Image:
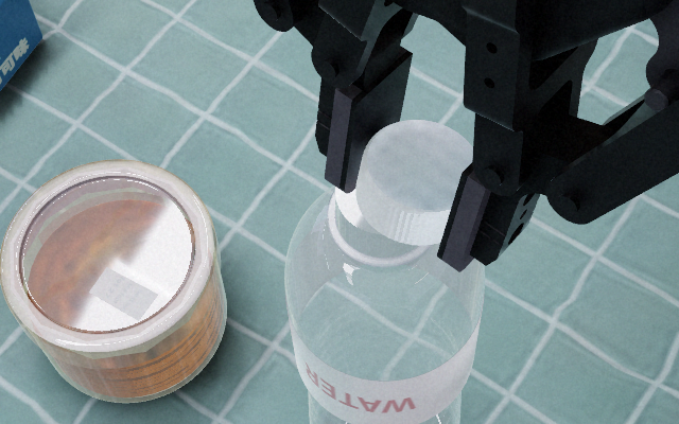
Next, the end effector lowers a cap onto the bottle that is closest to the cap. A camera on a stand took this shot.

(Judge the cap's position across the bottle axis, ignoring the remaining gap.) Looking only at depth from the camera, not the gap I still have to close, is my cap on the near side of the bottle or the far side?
It's on the near side.
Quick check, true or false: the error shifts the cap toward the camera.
True
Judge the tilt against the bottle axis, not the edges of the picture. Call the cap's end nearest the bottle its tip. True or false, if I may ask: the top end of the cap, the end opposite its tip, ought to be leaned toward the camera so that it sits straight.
True
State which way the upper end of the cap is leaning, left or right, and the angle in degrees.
Right, 7 degrees
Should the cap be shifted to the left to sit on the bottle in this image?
Yes
